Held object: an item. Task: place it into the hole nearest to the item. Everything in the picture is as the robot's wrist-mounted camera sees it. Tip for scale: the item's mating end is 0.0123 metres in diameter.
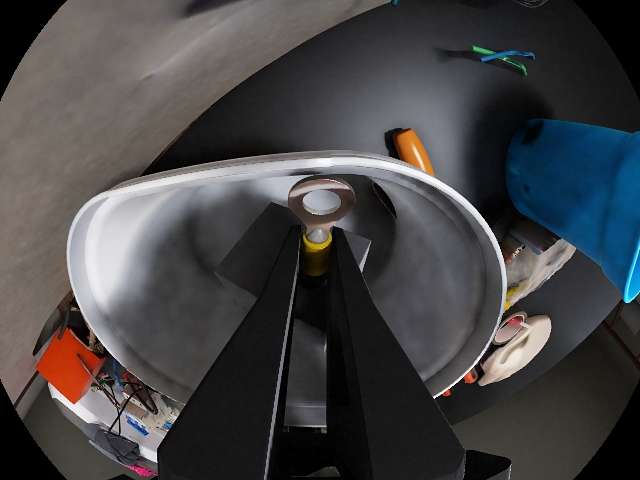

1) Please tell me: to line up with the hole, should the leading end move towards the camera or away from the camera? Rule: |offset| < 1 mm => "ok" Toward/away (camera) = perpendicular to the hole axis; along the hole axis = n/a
Away
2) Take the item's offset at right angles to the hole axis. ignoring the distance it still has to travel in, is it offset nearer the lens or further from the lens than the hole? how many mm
nearer the lens, 1.9 mm
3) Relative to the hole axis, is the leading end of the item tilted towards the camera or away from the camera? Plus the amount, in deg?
Away, 6°
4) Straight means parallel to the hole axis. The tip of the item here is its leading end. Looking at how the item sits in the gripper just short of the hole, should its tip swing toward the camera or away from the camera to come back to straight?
Its tip should swing 6° toward the camera.
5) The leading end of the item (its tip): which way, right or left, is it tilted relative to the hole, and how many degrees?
Left, 4°
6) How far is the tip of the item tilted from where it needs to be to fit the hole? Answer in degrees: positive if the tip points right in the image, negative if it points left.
-4°
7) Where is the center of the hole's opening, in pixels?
[310, 272]
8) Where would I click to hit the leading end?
[313, 261]
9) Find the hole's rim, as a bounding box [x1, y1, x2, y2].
[292, 257, 327, 288]
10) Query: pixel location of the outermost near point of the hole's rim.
[311, 288]
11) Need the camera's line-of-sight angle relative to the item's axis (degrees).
25°
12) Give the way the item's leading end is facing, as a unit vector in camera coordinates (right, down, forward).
[-0.08, 0.50, 0.86]
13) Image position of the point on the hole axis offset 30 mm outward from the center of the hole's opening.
[306, 229]
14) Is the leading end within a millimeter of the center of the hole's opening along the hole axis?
No
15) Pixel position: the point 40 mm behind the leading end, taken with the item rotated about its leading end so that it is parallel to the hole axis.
[310, 179]
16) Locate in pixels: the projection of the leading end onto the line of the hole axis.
[308, 257]
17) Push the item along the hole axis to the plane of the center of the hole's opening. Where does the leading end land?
[314, 276]
